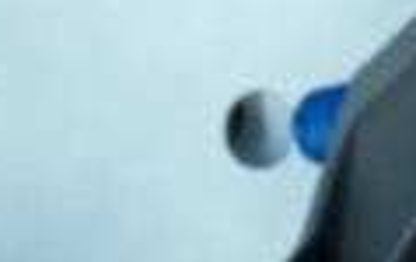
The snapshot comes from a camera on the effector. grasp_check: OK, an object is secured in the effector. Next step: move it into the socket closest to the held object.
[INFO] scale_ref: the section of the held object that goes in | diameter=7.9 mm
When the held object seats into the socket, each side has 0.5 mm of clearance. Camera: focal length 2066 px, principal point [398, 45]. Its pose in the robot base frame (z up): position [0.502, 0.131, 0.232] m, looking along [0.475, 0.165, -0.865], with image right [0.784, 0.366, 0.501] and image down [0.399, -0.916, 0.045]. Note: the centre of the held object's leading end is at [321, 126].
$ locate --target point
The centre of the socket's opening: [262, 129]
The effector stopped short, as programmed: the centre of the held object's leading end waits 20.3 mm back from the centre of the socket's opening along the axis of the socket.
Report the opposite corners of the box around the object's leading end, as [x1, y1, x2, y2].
[290, 89, 352, 164]

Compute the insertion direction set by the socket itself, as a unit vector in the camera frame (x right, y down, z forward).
[-0.50, -0.04, 0.86]

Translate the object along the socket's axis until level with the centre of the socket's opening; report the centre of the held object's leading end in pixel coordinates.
[238, 112]

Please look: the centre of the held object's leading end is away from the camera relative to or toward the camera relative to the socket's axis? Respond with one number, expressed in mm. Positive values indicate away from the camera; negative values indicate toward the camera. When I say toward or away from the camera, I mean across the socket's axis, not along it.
-3

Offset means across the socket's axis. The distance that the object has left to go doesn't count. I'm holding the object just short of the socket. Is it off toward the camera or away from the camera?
It's off toward the camera.

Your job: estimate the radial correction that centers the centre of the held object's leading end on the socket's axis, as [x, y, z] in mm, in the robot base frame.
[3.6, -0.6, 0.0]

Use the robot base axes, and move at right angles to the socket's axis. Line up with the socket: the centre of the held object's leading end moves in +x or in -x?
+x

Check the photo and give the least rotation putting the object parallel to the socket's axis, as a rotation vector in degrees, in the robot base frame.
[12, -1, 0]

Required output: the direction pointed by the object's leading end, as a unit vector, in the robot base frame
[-0.02, -0.21, -0.98]
